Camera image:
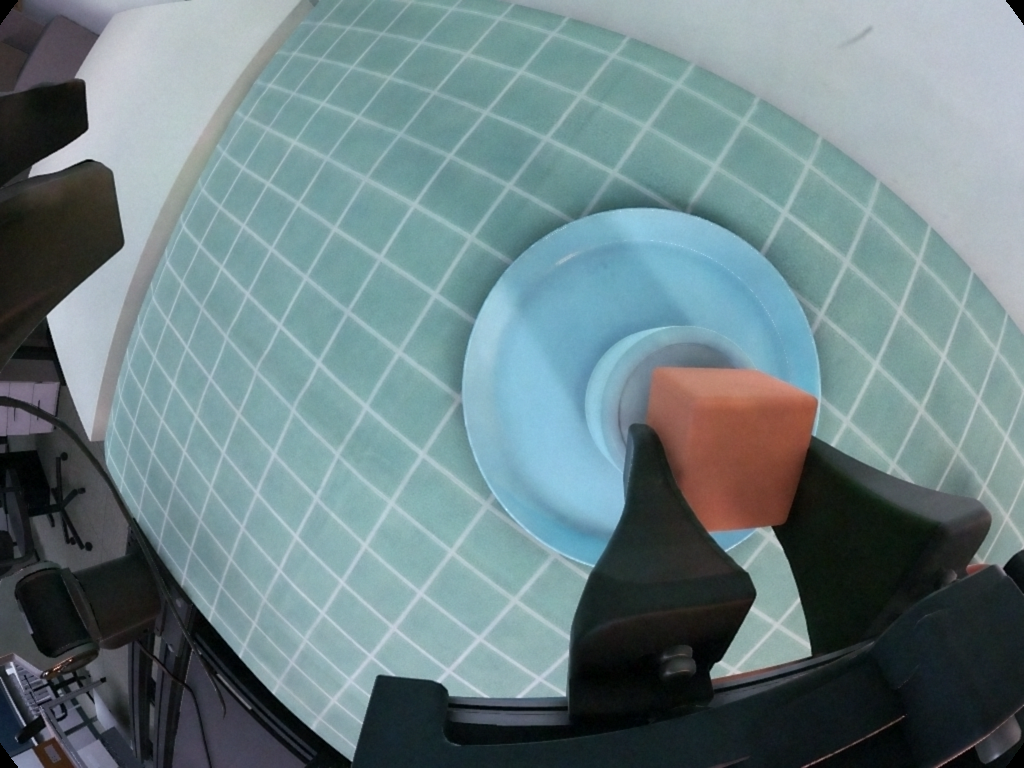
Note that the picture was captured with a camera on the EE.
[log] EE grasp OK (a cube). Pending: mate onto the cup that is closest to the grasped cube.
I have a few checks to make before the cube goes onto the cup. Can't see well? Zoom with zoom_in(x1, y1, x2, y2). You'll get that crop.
zoom_in(540, 240, 900, 600)
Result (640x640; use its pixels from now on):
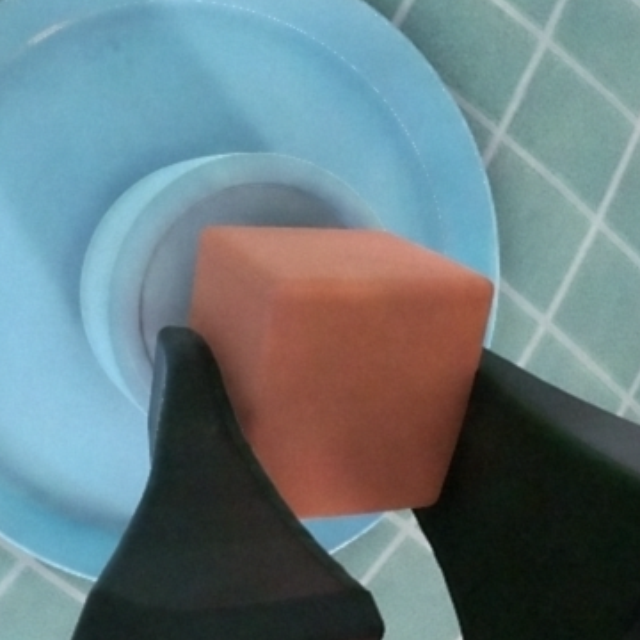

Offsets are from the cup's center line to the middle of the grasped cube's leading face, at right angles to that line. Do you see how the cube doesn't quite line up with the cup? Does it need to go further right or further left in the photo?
It needs to go further left.

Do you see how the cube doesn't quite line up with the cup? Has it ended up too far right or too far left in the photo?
It's ended up too far right.

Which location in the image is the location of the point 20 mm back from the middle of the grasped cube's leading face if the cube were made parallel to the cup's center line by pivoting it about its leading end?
[313, 341]

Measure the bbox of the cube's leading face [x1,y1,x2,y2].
[172, 220, 391, 424]

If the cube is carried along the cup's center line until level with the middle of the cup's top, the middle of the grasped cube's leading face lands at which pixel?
[275, 325]

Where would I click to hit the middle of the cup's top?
[262, 309]

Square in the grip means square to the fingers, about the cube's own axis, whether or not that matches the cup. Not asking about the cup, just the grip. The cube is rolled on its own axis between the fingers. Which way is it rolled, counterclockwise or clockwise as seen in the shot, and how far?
Clockwise, 5°

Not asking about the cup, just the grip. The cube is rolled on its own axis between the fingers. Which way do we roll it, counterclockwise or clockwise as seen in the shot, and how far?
Counterclockwise, 5°

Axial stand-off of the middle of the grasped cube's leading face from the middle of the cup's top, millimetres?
Hard to tell from nearly end-on: probably 0 to 15 mm. A side view would help.

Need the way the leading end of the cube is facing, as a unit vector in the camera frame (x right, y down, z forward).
[0.06, -0.24, 0.97]

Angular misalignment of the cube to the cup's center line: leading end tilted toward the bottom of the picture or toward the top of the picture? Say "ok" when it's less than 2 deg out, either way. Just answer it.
up

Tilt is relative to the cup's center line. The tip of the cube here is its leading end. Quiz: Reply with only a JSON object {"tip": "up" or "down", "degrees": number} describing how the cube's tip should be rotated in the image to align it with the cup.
{"tip": "down", "degrees": 14}

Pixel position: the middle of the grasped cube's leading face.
[285, 329]

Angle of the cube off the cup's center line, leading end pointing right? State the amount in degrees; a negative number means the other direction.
-9

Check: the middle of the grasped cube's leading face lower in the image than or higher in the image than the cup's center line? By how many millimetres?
lower, 3 mm

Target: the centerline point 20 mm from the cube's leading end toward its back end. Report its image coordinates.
[331, 375]
